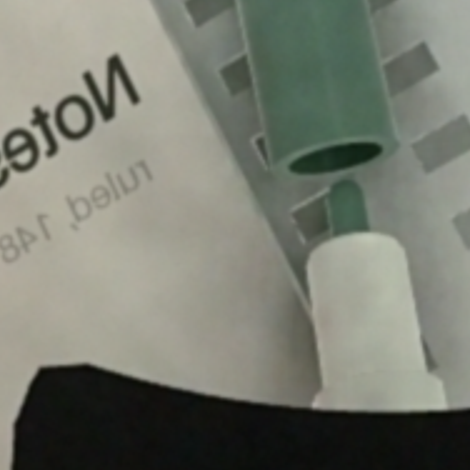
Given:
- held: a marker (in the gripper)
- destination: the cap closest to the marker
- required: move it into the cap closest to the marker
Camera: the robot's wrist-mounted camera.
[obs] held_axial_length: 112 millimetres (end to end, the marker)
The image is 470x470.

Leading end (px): (343, 184)
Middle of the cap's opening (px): (335, 158)
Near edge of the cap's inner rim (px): (332, 145)
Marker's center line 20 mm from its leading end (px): (372, 364)
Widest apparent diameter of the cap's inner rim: 97 px
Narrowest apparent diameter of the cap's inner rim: 26 px
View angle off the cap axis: 75 degrees
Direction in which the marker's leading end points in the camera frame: [-0.12, -0.88, 0.46]
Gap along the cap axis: 0.34 cm
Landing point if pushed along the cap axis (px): (336, 152)

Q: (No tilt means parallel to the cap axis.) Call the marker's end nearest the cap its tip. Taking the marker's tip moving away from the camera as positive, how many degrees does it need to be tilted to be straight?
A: -16°

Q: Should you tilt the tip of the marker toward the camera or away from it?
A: toward

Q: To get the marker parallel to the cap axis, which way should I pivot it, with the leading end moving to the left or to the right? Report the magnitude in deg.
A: Left, 2 degrees

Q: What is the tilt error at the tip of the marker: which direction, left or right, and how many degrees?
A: Right, 2°
